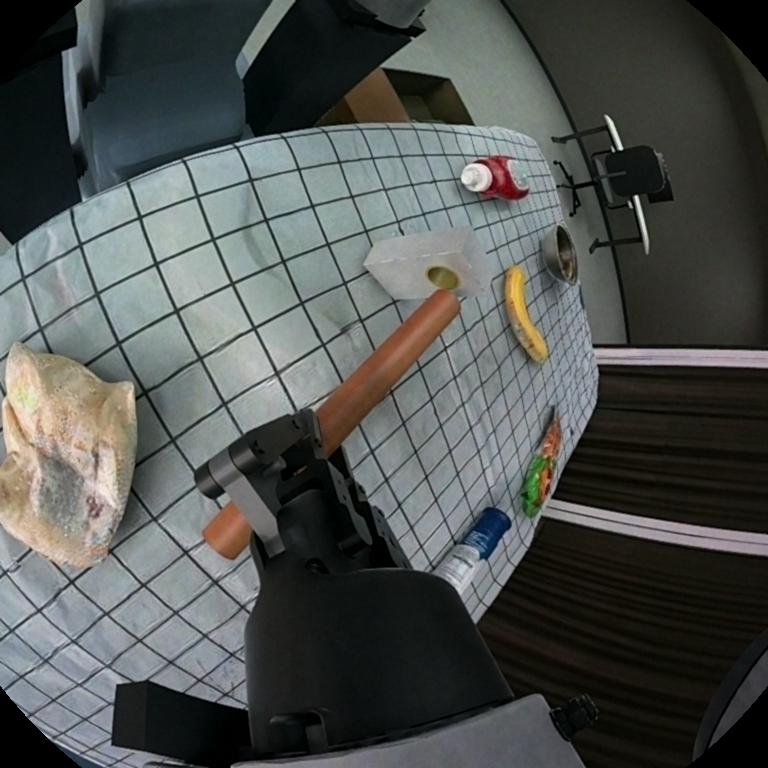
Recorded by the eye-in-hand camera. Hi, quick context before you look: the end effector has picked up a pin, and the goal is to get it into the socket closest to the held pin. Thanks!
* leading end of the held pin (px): [447, 301]
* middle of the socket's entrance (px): [442, 277]
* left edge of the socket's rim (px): [427, 272]
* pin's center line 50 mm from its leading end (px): [411, 339]
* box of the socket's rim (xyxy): [427, 267, 458, 288]
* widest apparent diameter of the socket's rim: 32 px
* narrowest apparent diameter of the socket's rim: 18 px
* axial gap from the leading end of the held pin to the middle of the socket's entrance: 20 mm
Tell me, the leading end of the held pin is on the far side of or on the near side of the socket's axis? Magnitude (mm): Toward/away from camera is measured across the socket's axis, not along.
far side, 1 mm
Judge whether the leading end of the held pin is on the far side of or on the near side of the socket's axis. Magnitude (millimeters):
far side, 1 mm
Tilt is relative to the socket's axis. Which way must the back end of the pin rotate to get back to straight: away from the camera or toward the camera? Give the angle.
Away from the camera, 10°
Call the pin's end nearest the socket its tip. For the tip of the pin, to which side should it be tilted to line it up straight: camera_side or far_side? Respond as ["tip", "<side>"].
["tip", "camera_side"]
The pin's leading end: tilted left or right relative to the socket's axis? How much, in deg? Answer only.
right, 18°
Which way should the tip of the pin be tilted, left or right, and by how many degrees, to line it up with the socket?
Left, 18 degrees
